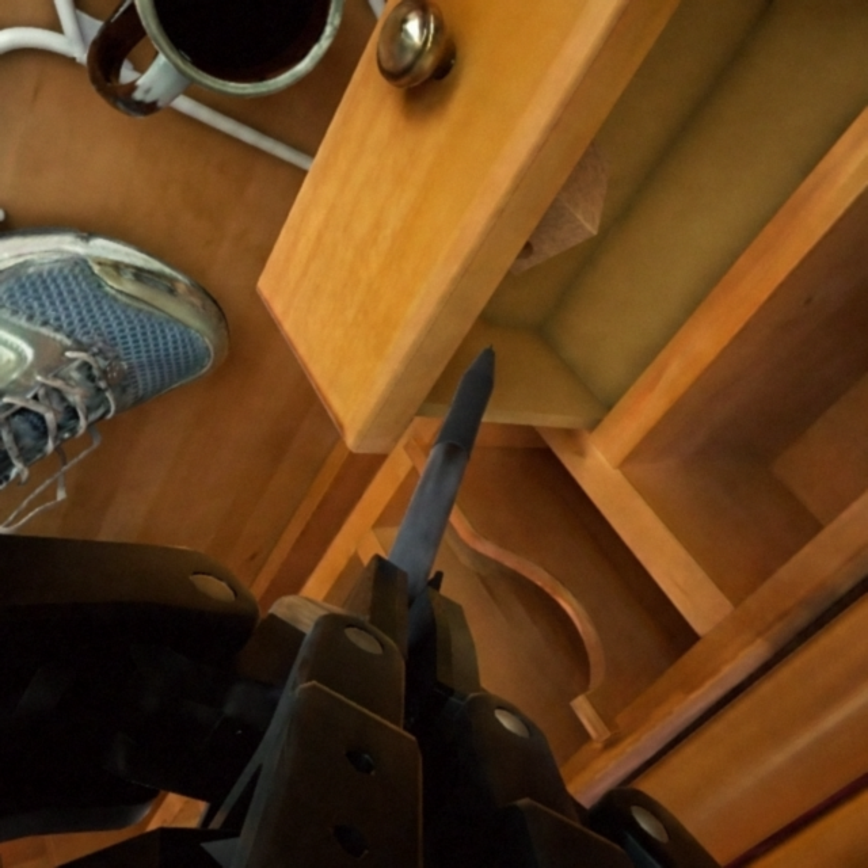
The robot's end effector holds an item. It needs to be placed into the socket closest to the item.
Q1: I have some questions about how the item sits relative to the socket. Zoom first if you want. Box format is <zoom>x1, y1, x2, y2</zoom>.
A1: <zoom>340, 170, 700, 530</zoom>
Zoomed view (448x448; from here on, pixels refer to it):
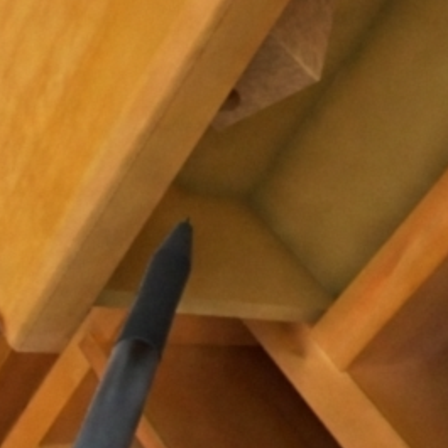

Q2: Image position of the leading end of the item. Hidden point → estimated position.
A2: [188, 217]

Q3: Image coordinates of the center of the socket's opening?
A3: [221, 98]

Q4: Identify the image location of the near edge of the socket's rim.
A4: [225, 85]

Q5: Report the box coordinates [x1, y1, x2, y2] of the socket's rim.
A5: [202, 84, 240, 112]

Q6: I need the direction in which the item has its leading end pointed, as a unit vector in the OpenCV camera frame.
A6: [0.23, -0.60, 0.76]

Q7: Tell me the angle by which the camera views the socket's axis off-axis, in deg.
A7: 47.7

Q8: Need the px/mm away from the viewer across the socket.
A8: 2.8

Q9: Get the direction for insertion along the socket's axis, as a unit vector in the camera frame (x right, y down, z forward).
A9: [0.25, -0.85, 0.46]

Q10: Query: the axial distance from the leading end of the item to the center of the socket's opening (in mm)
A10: 39.8

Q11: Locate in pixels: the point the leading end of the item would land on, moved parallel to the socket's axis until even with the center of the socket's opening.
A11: [223, 88]

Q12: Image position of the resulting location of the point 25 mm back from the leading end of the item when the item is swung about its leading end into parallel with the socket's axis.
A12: [163, 311]

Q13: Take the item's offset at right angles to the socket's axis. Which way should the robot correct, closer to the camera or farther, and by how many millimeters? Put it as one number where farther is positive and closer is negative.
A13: +3.6 mm

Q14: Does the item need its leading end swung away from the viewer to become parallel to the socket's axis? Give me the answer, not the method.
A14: no

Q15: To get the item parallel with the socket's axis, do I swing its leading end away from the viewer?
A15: no
